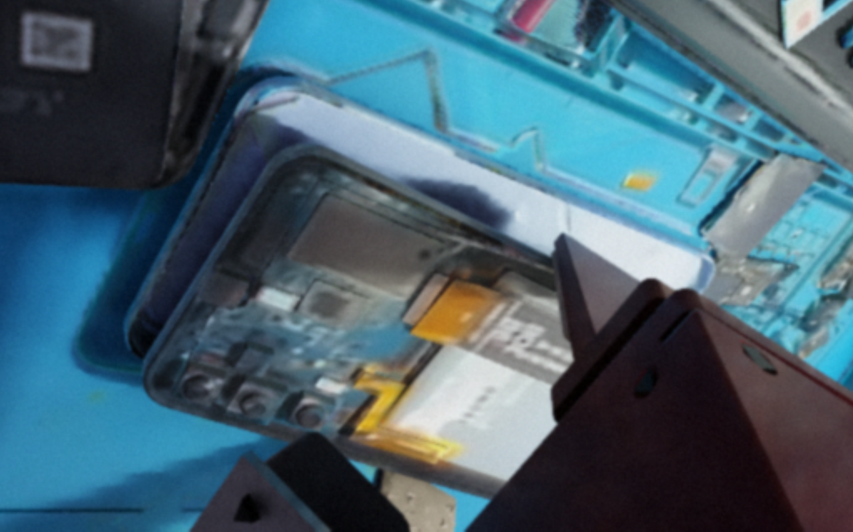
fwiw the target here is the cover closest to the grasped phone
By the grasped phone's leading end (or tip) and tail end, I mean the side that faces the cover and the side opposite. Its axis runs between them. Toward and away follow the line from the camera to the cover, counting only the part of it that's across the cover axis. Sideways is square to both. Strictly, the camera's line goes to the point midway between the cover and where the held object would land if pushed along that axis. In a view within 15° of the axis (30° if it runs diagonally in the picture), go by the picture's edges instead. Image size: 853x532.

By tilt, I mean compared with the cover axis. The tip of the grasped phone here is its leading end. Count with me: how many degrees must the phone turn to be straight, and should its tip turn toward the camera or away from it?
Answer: 8 degrees, toward the camera.
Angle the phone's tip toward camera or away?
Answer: toward
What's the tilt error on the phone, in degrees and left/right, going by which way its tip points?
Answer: 9° right
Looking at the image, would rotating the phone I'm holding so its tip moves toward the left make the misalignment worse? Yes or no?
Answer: No
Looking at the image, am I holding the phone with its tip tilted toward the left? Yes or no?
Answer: No
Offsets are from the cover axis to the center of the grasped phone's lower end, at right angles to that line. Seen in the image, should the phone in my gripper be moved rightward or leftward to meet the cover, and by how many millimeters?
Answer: Rightward, 5 mm
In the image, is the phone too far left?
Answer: Yes
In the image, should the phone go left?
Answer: No
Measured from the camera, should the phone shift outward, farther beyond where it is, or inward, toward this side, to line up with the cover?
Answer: Inward
